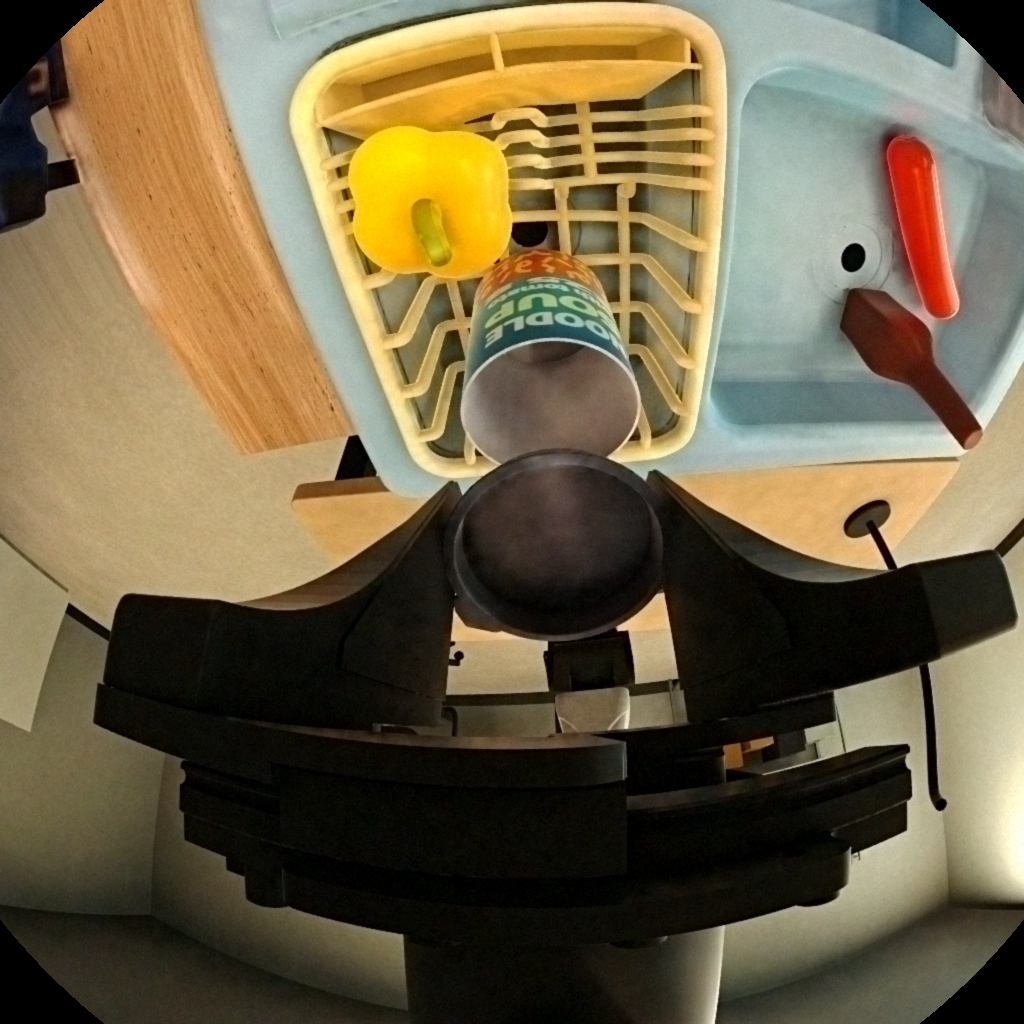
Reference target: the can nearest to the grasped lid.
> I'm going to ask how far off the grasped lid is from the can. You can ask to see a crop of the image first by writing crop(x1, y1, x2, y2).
crop(320, 180, 770, 630)
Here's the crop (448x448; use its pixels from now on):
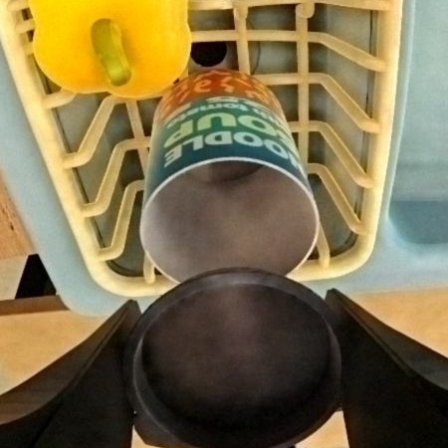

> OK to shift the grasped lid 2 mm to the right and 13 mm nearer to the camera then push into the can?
No. Tilt the grasped lid's rear end 22 deg further from the camera, pivoting on its leading end. Then make that move, and guide it straight in.

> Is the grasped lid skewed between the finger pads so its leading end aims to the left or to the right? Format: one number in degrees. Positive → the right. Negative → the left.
0

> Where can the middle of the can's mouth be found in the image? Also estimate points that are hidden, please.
x=230, y=234

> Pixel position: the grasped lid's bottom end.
x=236, y=356

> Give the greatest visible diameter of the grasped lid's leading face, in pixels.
192

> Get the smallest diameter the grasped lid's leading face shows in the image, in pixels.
160

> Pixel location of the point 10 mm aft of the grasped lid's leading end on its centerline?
x=238, y=376

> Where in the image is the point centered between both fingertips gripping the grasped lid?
x=229, y=301

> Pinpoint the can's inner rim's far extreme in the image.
x=236, y=292

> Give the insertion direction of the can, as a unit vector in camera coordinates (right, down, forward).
[-0.01, -0.80, 0.61]

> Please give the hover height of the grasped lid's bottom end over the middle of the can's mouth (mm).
42

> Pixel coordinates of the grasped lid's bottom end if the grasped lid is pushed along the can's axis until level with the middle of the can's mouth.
x=228, y=260
